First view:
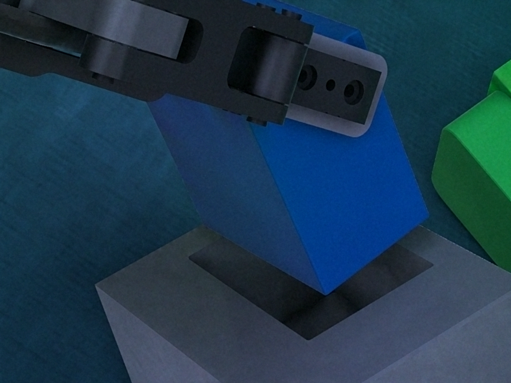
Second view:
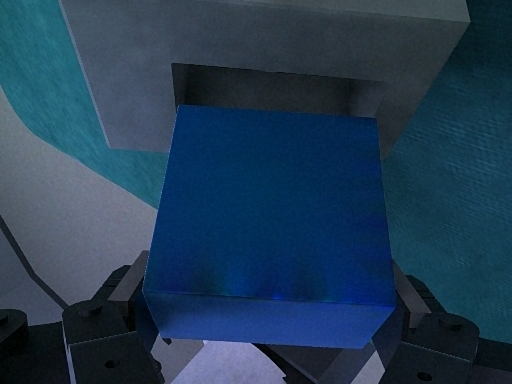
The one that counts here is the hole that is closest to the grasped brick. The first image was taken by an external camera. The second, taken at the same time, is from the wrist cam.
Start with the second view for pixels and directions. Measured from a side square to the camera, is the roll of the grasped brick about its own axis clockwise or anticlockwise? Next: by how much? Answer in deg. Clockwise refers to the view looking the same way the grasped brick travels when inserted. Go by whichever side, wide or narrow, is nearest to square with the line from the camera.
4° clockwise

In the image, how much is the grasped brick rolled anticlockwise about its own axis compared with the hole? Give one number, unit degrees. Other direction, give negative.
2

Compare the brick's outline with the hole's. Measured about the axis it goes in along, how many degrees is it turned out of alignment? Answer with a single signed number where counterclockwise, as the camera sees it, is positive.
+2 degrees

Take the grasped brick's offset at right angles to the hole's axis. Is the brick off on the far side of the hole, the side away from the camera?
Yes

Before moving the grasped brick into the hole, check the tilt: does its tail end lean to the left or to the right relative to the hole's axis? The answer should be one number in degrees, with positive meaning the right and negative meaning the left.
0

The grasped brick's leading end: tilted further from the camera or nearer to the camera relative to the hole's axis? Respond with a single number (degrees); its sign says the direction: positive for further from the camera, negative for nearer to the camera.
6

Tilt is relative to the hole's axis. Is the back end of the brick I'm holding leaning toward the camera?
Yes.
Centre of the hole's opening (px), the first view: (305, 261)
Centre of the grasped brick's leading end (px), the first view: (312, 221)
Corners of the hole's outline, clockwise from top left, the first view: (185, 257), (303, 191), (435, 264), (308, 341)
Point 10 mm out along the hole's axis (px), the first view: (296, 232)
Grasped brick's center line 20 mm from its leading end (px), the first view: (288, 166)
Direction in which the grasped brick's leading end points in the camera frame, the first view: [0.35, 0.78, 0.52]
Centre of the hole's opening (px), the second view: (274, 114)
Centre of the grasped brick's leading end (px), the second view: (273, 147)
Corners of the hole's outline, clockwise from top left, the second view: (170, 62), (391, 81), (354, 154), (178, 140)
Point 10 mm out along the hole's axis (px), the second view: (273, 138)
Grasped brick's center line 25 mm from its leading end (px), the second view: (271, 208)
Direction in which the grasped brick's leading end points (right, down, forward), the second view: [0.04, -0.83, 0.55]
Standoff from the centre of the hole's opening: 10.0 mm
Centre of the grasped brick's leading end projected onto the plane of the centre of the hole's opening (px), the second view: (274, 124)
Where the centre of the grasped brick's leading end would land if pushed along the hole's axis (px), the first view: (321, 250)
